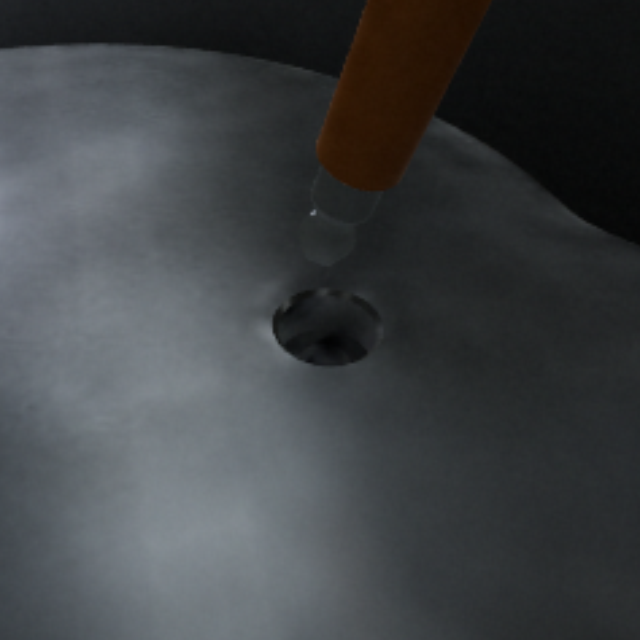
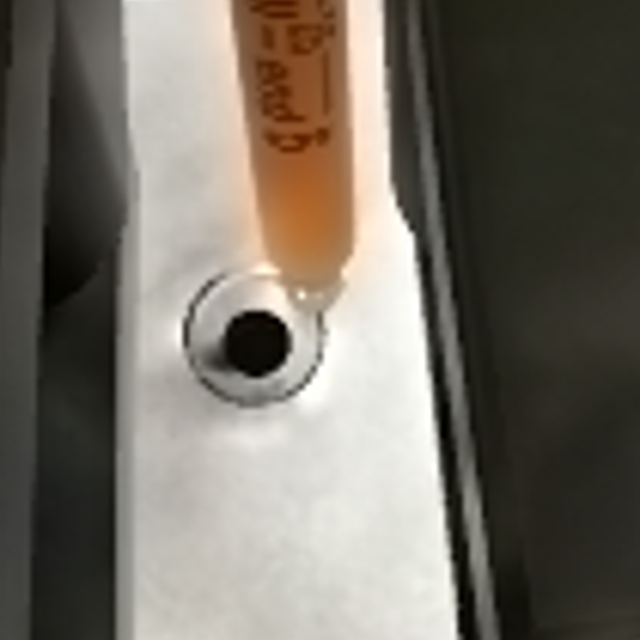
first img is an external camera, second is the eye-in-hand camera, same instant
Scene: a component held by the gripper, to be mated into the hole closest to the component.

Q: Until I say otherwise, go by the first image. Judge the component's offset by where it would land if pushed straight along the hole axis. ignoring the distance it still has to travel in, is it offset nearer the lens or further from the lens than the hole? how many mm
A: nearer the lens, 5.6 mm

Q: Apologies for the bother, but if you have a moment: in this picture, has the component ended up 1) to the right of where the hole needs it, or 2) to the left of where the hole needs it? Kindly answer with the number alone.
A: 2

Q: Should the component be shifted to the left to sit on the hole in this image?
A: No

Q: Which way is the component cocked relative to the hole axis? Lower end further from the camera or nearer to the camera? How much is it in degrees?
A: 7 degrees further

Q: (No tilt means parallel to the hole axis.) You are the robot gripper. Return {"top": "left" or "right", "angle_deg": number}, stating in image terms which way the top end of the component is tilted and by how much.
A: {"top": "right", "angle_deg": 14}

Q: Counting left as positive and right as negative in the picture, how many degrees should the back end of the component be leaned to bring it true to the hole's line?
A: 14°
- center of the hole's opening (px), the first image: (327, 325)
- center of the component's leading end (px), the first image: (320, 250)
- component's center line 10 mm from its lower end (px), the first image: (354, 172)
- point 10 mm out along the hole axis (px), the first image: (333, 260)
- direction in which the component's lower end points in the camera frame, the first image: [-0.26, 0.54, 0.81]
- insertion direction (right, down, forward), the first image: [-0.03, 0.67, 0.74]
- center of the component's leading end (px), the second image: (313, 292)
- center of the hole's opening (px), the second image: (254, 335)
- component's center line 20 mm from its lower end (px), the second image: (304, 190)
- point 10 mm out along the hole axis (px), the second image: (251, 323)
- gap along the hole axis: 15.7 mm
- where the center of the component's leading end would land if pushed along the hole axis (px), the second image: (313, 313)
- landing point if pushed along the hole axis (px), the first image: (313, 359)
